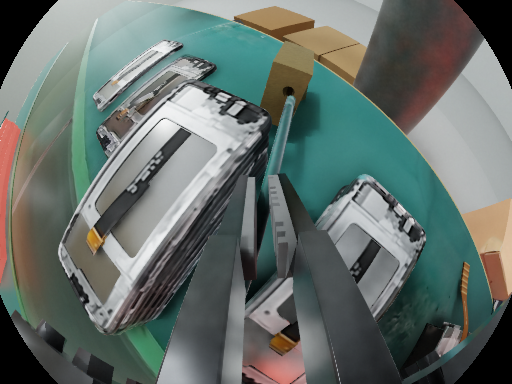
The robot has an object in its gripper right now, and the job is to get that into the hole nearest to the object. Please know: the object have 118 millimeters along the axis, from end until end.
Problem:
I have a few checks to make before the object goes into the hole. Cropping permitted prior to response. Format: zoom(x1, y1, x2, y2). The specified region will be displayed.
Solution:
zoom(240, 50, 340, 150)
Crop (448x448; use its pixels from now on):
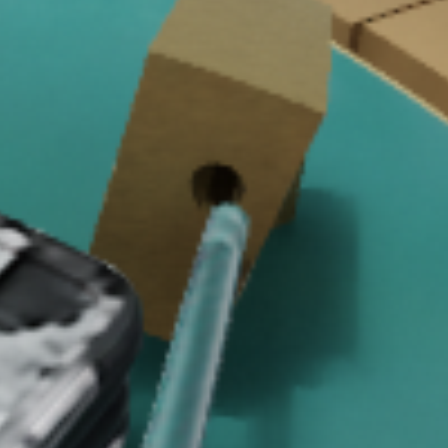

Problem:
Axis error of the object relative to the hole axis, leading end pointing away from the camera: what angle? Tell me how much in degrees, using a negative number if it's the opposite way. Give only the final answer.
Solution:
-6

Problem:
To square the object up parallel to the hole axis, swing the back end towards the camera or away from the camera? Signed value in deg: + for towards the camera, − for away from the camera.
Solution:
6

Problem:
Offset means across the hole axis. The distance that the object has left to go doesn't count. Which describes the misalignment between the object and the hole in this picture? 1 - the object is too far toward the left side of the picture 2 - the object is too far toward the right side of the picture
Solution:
2

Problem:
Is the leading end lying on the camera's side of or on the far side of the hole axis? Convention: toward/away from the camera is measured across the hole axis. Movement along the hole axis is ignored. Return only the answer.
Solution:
Far side

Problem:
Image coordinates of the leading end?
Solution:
(230, 219)

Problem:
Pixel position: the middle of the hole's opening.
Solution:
(218, 190)

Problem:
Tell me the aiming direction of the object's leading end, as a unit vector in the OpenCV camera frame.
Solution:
[0.26, -0.89, 0.37]

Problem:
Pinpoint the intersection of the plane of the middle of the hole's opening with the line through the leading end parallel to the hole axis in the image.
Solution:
(234, 204)
